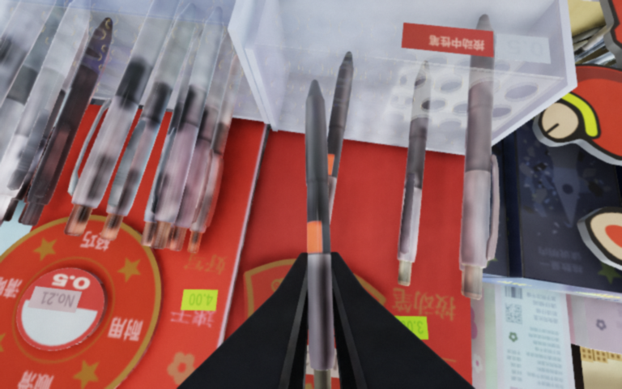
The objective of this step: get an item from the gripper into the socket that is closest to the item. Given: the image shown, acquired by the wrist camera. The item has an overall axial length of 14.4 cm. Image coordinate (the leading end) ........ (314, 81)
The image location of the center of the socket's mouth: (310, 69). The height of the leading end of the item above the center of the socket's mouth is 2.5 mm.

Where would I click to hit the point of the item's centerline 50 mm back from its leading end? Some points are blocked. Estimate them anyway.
(316, 167)

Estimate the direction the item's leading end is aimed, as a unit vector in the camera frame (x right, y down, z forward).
[-0.02, -0.95, 0.31]

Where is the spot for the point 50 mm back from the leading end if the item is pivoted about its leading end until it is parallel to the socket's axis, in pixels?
(298, 167)

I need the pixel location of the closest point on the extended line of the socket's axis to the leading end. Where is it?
(309, 73)

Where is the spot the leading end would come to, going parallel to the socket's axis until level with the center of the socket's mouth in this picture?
(315, 77)

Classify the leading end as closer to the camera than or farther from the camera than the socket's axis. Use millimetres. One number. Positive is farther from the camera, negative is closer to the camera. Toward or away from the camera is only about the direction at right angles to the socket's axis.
4.8

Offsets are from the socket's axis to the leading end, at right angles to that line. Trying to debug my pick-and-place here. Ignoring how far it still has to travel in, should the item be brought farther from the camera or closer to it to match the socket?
Closer

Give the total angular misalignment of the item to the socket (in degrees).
10.4°
